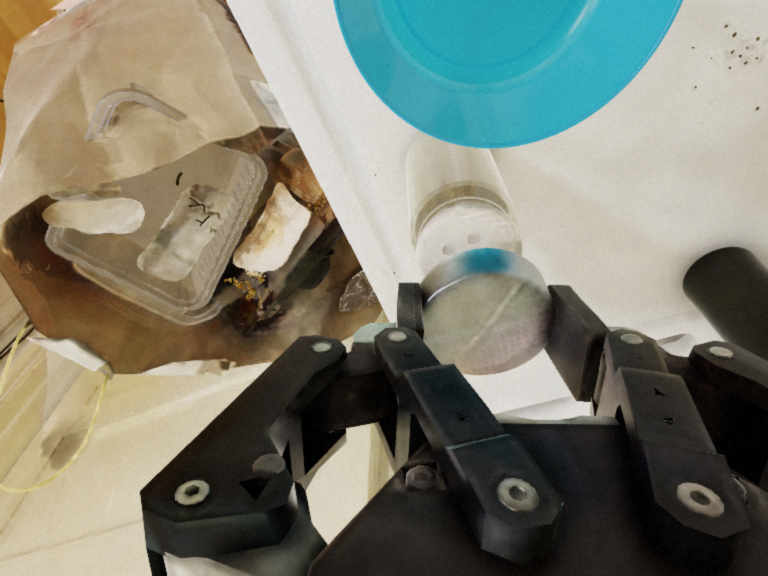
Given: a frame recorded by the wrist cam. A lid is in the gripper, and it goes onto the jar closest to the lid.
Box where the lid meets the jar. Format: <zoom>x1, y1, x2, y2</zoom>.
<zoom>340, 180, 580, 420</zoom>
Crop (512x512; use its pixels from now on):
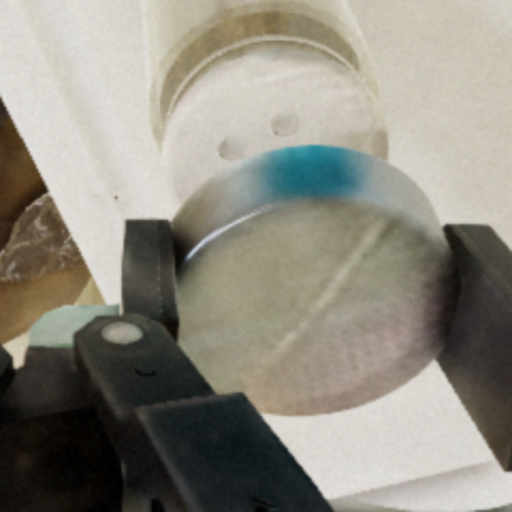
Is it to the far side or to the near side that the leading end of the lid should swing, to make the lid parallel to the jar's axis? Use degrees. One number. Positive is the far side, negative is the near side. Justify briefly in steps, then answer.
If it were straight, the lid would be seen about 39° from end-on
It's seen about 40° from end-on
Its rear end leans 40 - 39 = 1° to the far side, so its leading end points to the near side
So: +1
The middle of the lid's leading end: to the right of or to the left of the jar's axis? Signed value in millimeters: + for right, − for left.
0.0
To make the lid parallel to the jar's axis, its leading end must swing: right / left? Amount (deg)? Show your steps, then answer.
Leading end at [298, 259]
10 mm back along its center line: [307, 300]
If it were straight, that would be at [307, 299]
The difference has a component of 0.7 px left
At about 6.64 px/mm, that's 0.7 / 6.64 = 0.1 mm
Its rear end leans asin(0.1 / 10) = 1° that way, so its leading end points right
So: 1° left
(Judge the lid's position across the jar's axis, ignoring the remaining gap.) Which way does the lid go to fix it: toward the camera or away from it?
Toward the camera, 6.6 mm.
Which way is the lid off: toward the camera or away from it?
Away from the camera, 6.6 mm.
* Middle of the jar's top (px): [276, 165]
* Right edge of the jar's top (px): [390, 138]
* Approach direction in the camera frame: [0.01, -0.59, 0.80]
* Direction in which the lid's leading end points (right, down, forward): [0.02, -0.61, 0.79]
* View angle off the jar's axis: 34°
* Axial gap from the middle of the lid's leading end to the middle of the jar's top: 18.0 mm
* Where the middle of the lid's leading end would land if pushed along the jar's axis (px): [283, 196]
